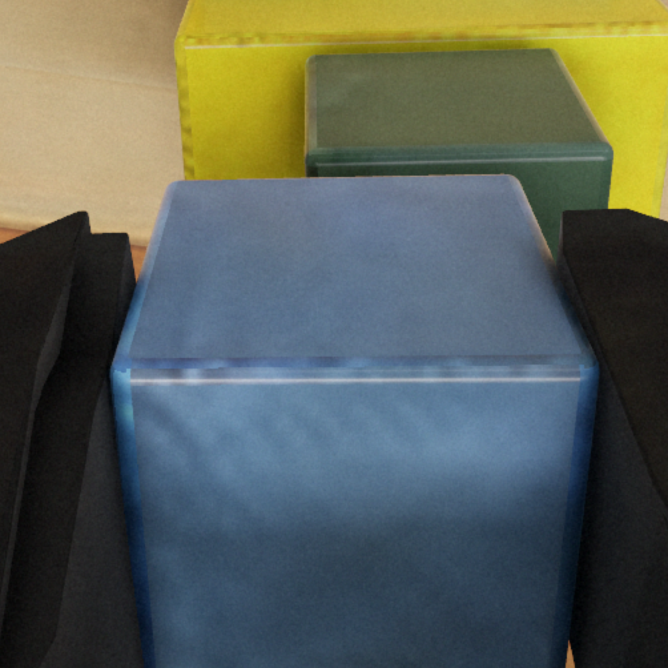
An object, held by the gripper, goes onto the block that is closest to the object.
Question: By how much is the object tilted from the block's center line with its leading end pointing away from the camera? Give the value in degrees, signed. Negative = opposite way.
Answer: 3

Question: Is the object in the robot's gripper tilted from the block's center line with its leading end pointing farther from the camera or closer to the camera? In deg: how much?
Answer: farther, 3°

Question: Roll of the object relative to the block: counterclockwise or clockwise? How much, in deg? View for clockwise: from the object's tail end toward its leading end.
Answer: clockwise, 1°

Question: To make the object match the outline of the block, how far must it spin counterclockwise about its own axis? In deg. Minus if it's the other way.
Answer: 1

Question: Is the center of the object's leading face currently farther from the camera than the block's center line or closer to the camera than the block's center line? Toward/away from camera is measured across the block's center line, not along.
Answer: closer

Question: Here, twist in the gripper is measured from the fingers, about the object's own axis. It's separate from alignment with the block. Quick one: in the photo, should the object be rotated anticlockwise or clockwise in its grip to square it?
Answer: It should be rotated anticlockwise in its grip.

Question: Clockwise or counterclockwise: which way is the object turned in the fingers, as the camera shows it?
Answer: clockwise
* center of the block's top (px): (454, 285)
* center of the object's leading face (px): (340, 324)
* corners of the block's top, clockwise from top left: (303, 153), (619, 145), (591, 404), (310, 407)
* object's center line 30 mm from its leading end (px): (353, 559)
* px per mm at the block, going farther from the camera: 8.6
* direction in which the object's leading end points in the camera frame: [0.04, -0.41, 0.91]
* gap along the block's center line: 14.1 mm
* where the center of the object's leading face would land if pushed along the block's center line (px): (337, 247)
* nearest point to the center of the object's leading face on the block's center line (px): (471, 365)
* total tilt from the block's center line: 3°
